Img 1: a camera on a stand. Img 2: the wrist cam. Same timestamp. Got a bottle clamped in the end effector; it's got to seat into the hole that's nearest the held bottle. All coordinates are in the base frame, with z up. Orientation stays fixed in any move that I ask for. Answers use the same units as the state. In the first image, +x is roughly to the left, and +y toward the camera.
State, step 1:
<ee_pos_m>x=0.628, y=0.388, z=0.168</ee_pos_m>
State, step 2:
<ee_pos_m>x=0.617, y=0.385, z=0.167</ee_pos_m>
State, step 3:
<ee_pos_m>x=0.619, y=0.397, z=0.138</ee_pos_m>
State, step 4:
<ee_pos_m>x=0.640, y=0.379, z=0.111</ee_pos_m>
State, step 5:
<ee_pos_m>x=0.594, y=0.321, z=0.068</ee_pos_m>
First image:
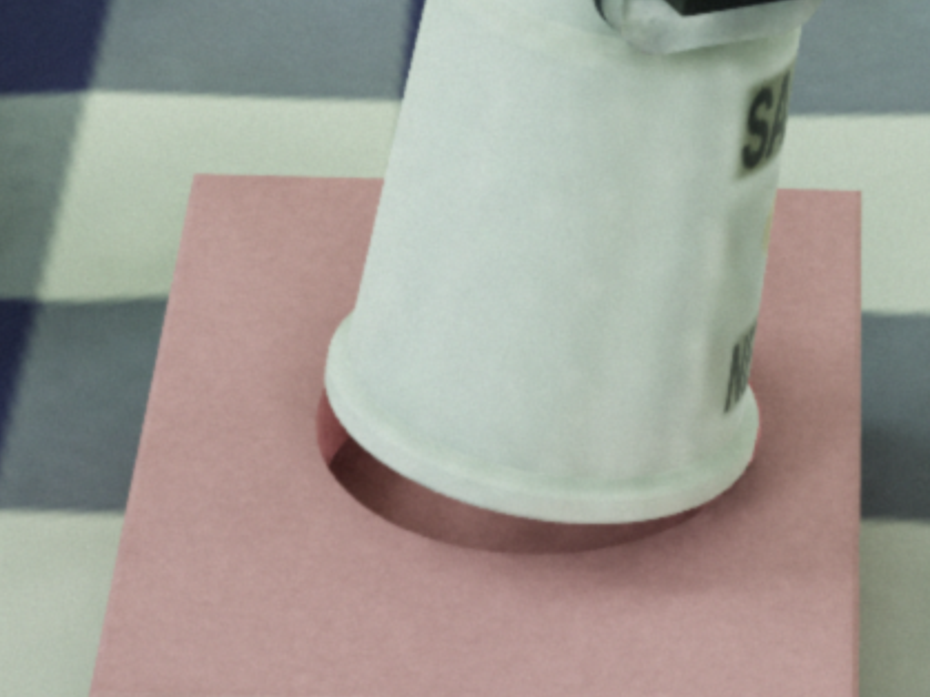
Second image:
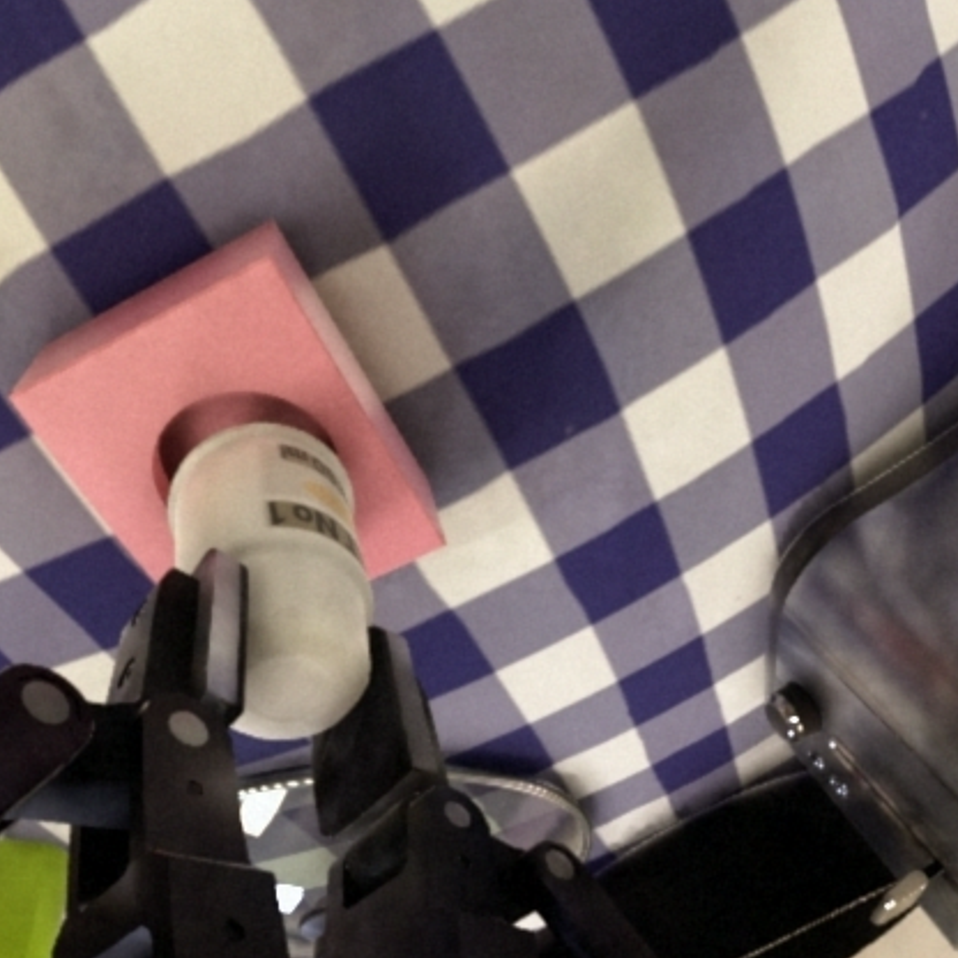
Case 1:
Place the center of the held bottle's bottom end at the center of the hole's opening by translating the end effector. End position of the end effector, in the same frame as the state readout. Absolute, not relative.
x=0.595, y=0.314, z=0.062

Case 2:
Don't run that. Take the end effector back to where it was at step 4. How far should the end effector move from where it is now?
x=0.046, y=0.058, z=0.043
